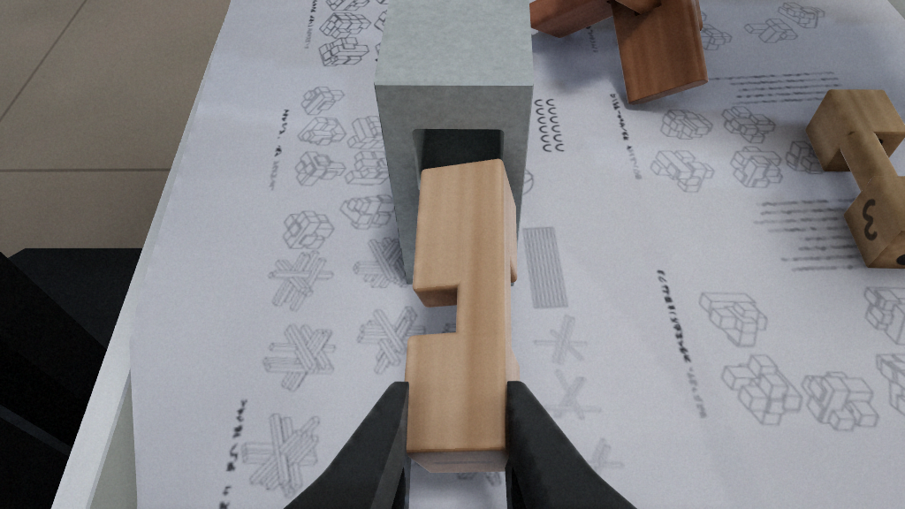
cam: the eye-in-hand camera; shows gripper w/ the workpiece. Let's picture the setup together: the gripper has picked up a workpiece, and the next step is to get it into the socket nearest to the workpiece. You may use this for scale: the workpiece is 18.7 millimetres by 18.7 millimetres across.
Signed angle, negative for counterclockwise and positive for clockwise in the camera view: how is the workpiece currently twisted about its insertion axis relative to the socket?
-13°

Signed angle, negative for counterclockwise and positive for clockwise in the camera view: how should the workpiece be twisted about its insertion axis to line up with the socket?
13°

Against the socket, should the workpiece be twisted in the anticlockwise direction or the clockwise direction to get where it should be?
clockwise

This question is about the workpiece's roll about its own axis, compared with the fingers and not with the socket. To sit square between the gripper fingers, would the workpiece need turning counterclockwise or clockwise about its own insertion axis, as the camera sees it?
Clockwise

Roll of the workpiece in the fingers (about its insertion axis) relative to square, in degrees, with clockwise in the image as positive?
-14°

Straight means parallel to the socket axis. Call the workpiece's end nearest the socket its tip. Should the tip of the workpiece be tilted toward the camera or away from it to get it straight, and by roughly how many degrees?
Away from the camera, 5°

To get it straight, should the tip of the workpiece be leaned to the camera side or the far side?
Lean it 5° to the far side.

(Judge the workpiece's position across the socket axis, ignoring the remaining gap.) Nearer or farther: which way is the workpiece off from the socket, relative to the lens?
Farther

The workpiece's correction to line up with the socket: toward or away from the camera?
Toward

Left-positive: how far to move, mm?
2.9 mm

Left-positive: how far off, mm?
-2.9 mm
